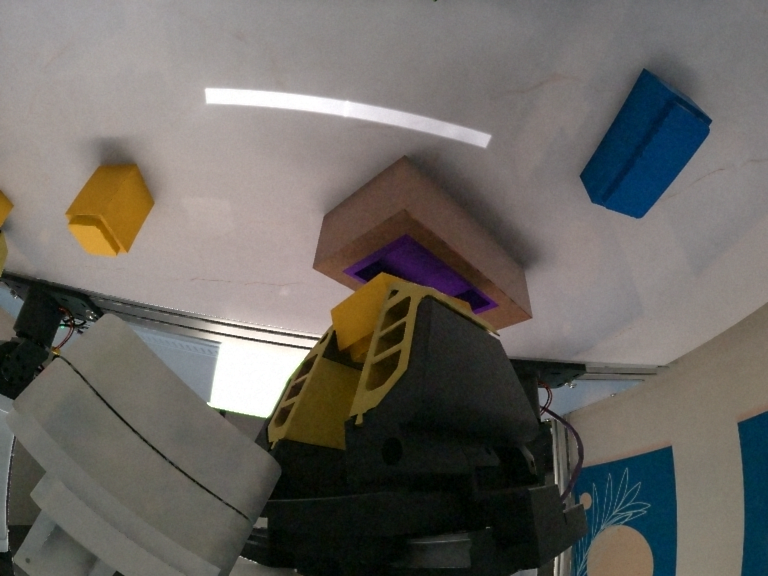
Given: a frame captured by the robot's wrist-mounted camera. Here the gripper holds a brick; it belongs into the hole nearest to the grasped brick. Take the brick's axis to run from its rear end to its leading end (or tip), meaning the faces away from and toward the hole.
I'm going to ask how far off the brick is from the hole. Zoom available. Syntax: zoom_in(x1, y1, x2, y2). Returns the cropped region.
zoom_in(230, 90, 540, 400)
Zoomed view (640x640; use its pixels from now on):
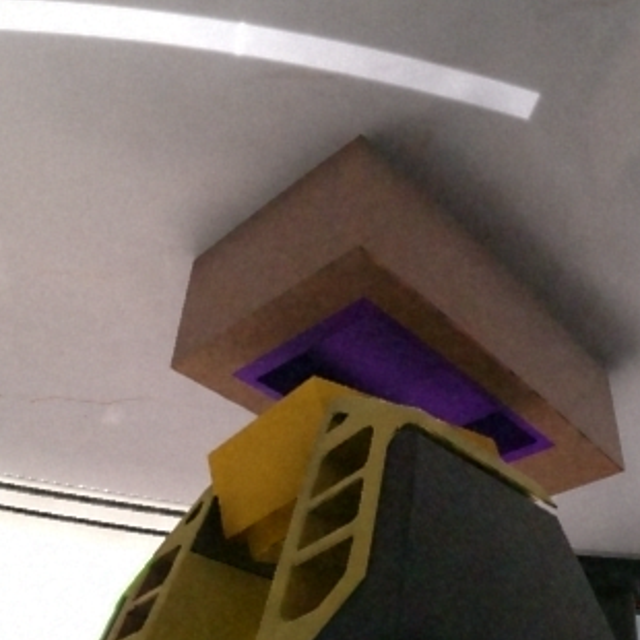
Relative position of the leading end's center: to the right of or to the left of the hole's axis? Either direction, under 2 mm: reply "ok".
Left
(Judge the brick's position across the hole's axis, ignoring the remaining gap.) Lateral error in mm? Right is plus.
-10 mm
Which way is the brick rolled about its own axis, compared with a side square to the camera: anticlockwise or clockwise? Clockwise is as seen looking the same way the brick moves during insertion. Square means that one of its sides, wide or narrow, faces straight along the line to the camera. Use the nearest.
Anticlockwise
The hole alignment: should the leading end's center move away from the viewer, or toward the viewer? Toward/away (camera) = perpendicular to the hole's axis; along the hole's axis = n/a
Away
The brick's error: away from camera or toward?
Toward the camera.
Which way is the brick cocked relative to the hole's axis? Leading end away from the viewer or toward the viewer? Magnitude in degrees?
Toward, 4 degrees
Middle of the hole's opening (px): [407, 412]
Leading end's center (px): [363, 446]
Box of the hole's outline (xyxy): [254, 314, 539, 481]
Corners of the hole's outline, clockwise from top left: [254, 379], [371, 314], [539, 441], [431, 481]
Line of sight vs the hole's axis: 58 degrees
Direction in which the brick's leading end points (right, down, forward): [-0.22, -0.85, 0.48]
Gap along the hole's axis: 15 mm
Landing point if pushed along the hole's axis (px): [365, 388]
